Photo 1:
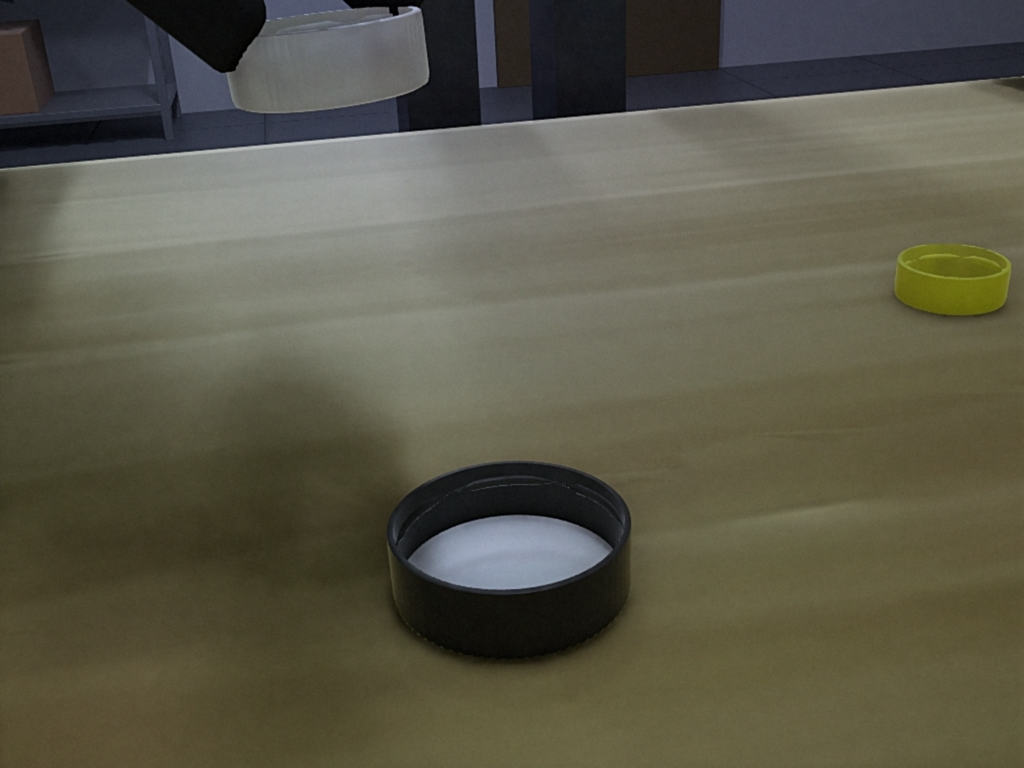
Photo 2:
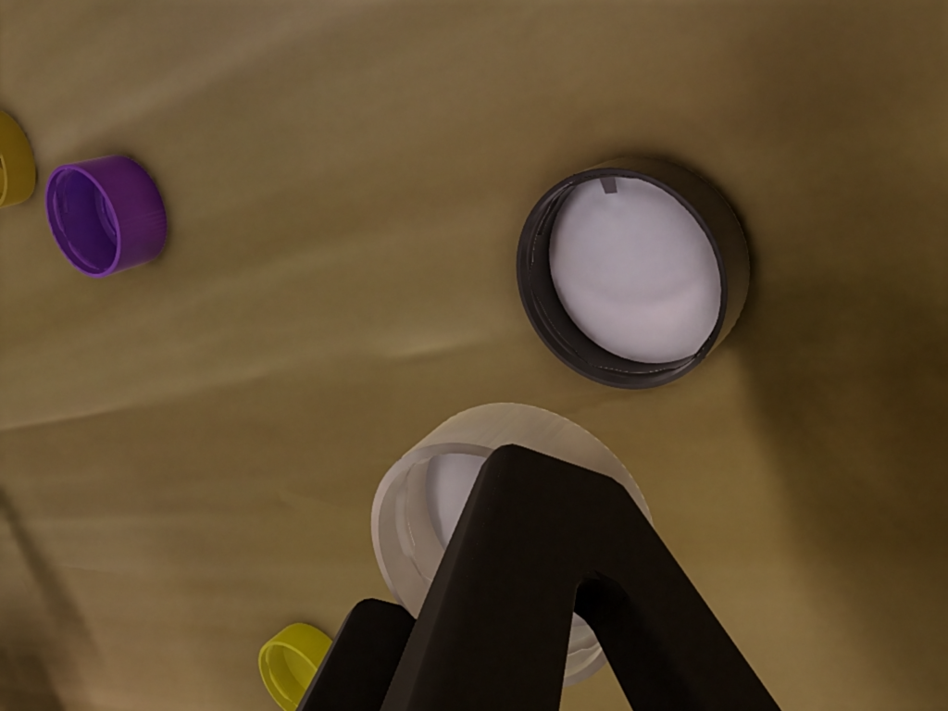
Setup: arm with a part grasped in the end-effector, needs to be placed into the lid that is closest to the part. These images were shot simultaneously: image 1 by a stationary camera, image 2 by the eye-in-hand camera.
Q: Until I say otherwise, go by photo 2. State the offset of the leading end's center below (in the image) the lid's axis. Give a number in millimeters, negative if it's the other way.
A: +2.0

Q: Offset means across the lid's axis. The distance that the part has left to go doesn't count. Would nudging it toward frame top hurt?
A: No

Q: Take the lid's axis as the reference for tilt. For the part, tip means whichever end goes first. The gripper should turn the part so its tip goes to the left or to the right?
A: So the tip goes to the right.

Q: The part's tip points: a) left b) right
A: a

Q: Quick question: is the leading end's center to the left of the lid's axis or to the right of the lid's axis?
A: Right

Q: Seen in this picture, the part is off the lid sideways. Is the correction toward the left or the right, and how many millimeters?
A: Toward the left, 24.4 mm

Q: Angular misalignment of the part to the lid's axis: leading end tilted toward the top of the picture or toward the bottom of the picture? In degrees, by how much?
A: 2° up

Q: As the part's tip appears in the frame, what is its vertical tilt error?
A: Tip tilted up
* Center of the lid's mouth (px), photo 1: (508, 520)
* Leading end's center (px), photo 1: (332, 94)
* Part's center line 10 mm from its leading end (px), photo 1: (321, 26)
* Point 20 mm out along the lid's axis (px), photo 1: (503, 420)
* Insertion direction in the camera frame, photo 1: [0.05, 0.90, 0.43]
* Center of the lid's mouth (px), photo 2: (614, 283)
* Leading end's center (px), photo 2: (533, 518)
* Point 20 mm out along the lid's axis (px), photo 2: (565, 315)
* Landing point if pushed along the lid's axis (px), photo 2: (740, 318)
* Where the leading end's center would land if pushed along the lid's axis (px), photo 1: (379, 506)

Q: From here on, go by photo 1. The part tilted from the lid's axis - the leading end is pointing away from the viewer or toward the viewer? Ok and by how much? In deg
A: 3° toward

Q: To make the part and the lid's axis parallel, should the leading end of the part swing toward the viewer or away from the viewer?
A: Away
